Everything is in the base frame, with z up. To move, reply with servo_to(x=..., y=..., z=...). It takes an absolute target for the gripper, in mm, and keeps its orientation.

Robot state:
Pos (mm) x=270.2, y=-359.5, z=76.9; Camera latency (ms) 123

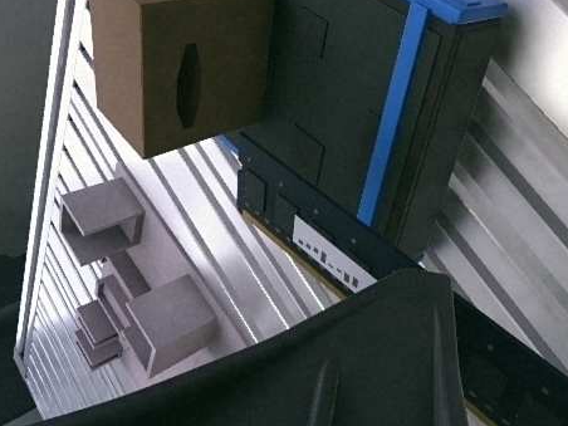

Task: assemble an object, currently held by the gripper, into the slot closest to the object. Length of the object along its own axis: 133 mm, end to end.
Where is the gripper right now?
x=270.2, y=-359.5, z=76.9
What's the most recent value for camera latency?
123 ms
